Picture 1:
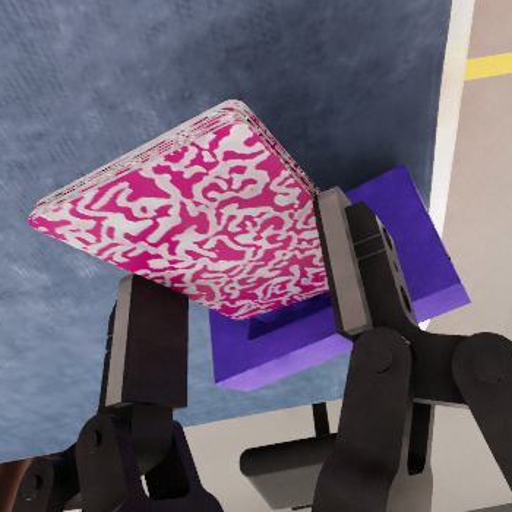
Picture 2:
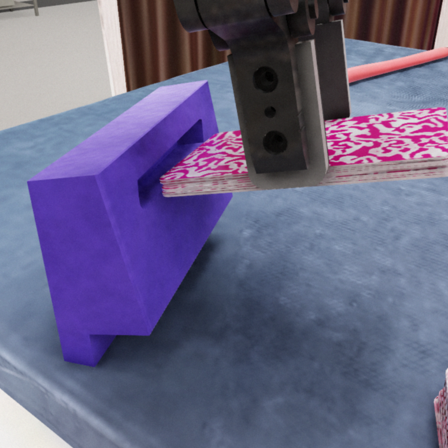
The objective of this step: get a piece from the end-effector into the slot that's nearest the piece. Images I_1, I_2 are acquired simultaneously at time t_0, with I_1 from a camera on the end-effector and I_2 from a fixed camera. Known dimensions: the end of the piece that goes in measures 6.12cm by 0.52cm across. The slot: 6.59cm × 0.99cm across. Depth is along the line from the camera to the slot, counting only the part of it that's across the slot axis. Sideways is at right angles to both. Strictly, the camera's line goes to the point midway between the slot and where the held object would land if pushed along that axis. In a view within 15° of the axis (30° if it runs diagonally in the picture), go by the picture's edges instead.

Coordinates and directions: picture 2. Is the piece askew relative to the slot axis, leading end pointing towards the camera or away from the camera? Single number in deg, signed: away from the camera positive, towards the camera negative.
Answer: 1

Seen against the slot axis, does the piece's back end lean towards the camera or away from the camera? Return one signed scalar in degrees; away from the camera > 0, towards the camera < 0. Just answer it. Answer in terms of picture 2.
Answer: -1

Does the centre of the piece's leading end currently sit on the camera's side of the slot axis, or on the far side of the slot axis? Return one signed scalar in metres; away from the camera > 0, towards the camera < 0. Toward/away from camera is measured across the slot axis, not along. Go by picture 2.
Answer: 0.0025

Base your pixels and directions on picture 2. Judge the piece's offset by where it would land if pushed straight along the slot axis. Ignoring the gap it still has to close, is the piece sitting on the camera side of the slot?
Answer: No

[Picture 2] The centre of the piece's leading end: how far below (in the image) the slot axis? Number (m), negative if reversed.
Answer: 0.0015
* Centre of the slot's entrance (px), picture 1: (318, 299)
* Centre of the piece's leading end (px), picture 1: (308, 292)
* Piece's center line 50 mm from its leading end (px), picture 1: (228, 239)
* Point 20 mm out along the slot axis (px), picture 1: (292, 282)
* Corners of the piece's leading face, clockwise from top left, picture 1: (245, 308), (375, 261), (378, 274), (246, 321)
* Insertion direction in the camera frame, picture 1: [0.43, 0.44, 0.79]
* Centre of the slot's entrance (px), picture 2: (175, 158)
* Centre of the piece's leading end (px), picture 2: (188, 161)
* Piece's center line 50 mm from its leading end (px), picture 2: (325, 147)
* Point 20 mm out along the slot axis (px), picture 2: (227, 153)
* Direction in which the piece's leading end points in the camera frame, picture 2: [-0.94, 0.05, 0.34]
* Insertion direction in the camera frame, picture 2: [-0.94, 0.05, 0.33]
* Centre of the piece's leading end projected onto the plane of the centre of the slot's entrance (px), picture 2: (178, 162)
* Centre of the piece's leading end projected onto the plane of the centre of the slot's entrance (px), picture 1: (312, 295)
